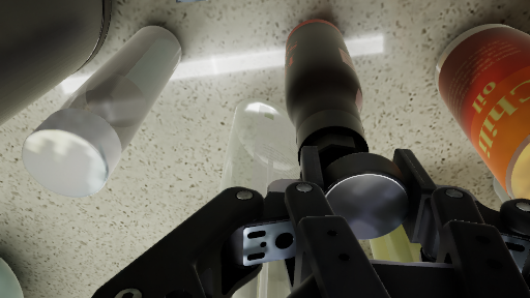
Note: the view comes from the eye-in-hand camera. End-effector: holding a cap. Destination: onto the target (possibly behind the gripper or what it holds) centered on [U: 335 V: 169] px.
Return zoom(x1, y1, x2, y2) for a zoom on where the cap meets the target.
zoom(270, 90, 430, 250)
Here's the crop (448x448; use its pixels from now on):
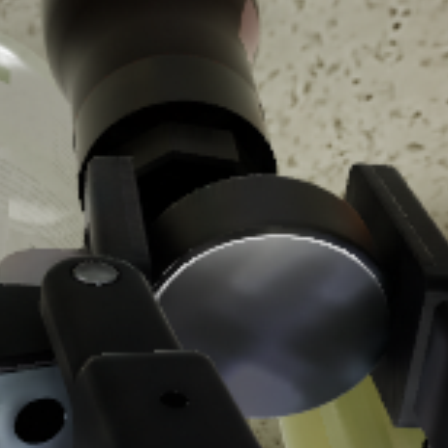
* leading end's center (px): (251, 271)
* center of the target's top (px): (183, 221)
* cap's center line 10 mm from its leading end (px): (263, 318)
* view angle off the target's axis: 37°
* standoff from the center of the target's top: 22 mm
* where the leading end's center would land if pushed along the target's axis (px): (230, 183)
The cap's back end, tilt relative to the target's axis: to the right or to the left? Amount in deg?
0°
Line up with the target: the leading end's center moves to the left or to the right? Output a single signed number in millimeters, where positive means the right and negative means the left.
-8
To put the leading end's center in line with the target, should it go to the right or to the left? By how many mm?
8 mm left
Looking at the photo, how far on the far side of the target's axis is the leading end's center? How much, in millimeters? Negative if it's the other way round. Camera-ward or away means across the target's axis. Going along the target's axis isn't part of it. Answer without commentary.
-6
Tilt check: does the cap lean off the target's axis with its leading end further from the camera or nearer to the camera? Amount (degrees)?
2° further
